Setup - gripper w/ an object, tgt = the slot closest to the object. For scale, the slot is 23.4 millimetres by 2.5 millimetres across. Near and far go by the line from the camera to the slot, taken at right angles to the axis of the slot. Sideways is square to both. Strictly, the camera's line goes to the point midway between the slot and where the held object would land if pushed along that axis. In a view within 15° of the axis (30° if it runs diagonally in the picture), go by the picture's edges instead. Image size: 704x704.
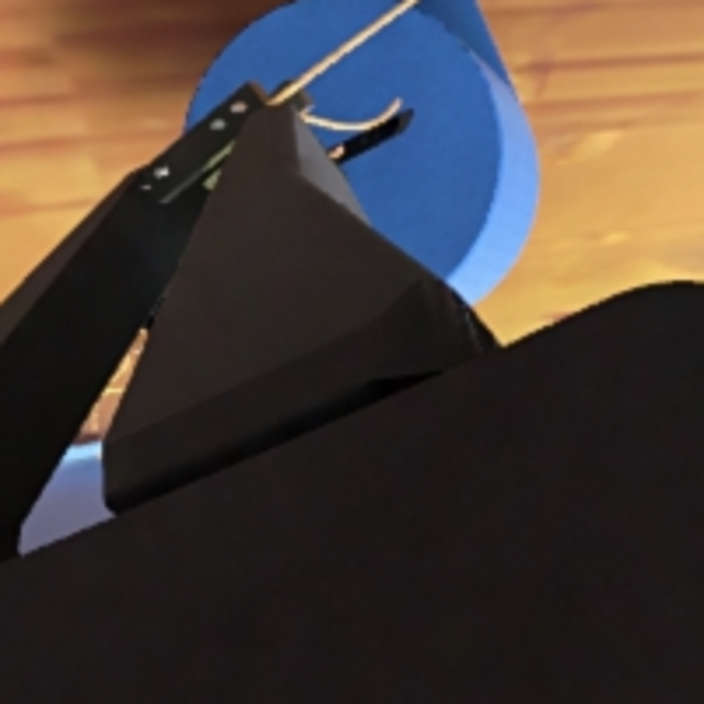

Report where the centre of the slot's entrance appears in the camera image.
x=333, y=157
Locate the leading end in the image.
x=335, y=153
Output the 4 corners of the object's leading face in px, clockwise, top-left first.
x=271, y=200, x=396, y=100, x=400, y=106, x=275, y=205
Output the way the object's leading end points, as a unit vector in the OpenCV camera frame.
[0.17, -0.09, 0.98]
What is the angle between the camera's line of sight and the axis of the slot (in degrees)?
19°
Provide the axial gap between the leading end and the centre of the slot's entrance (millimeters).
23 mm
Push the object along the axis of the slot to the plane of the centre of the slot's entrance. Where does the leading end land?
x=382, y=173
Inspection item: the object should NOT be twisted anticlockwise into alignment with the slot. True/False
True
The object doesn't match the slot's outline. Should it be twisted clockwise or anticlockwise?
clockwise
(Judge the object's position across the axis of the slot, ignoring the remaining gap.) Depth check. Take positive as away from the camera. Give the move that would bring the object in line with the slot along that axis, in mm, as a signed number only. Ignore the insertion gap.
+8
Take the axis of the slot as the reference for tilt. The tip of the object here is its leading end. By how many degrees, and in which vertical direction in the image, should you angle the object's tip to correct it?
9° down
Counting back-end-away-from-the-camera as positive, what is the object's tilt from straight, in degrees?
-9 degrees
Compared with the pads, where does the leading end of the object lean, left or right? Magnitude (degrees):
Unclear from this view: probably between 32° left and 22° right. I'd look again from closer, or from another side.
